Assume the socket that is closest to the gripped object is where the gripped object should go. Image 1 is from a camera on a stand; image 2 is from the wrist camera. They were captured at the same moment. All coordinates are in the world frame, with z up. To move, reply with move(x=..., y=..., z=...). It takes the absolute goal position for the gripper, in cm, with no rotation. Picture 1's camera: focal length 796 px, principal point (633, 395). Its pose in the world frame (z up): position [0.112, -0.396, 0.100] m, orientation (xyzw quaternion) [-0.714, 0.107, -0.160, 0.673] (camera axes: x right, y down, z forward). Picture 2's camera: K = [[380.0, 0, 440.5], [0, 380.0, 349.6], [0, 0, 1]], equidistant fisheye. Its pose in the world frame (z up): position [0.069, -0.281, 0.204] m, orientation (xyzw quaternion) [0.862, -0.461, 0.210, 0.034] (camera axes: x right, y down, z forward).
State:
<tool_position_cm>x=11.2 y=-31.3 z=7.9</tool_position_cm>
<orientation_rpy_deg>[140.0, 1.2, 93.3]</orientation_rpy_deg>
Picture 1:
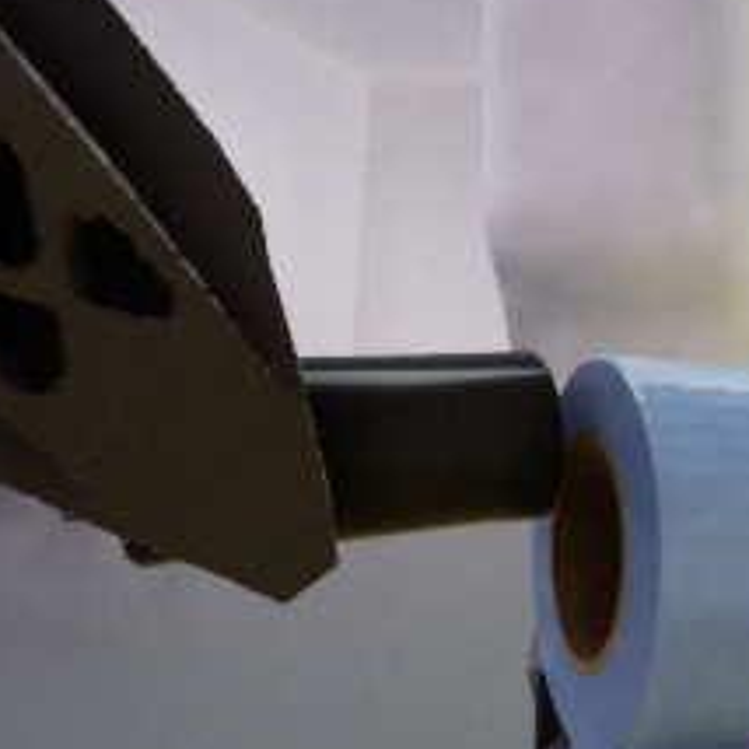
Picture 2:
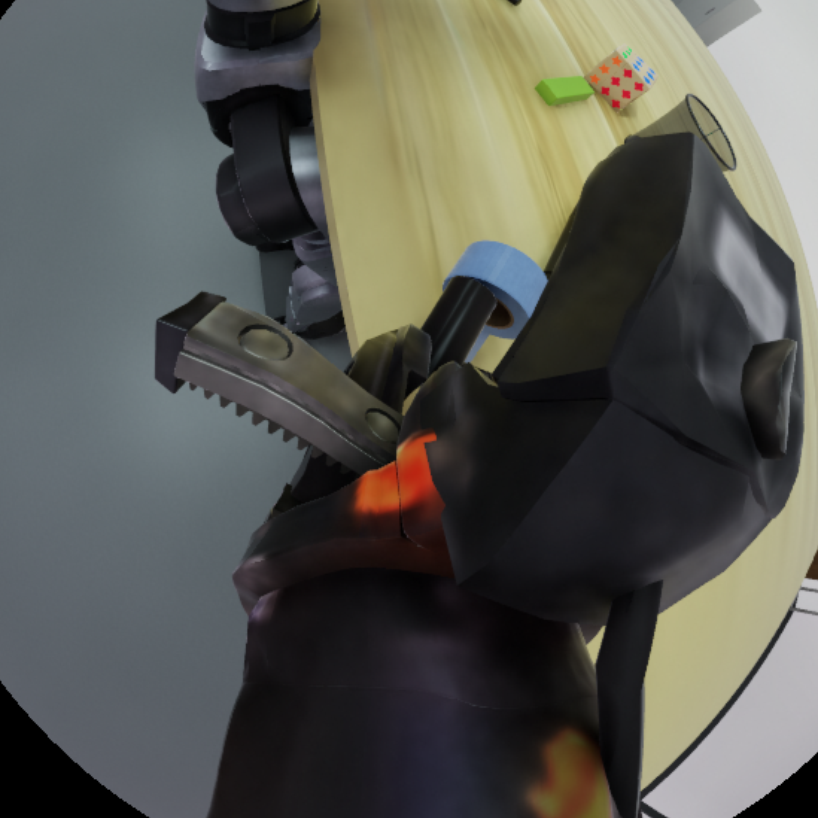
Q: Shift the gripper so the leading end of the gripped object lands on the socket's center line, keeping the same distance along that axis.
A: move(x=11.2, y=-32.3, z=6.9)
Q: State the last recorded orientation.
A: [140.0, 1.2, 93.3]
